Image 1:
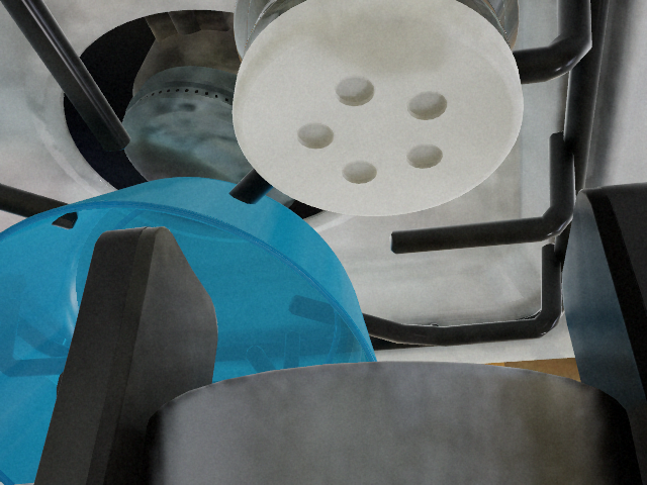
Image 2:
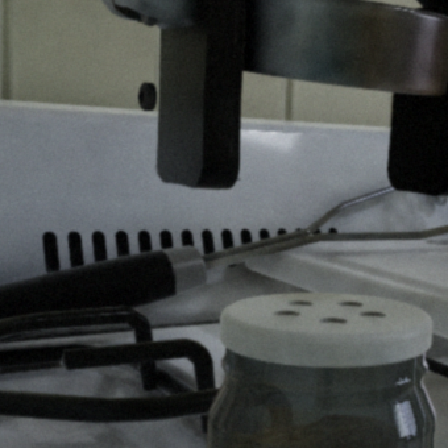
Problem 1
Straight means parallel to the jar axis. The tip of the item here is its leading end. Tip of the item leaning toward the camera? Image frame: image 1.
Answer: Yes

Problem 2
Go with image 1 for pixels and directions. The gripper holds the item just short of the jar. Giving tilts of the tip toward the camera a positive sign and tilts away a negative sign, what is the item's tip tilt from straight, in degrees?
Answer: +7°

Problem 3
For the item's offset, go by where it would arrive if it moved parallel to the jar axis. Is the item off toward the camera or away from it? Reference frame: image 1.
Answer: toward
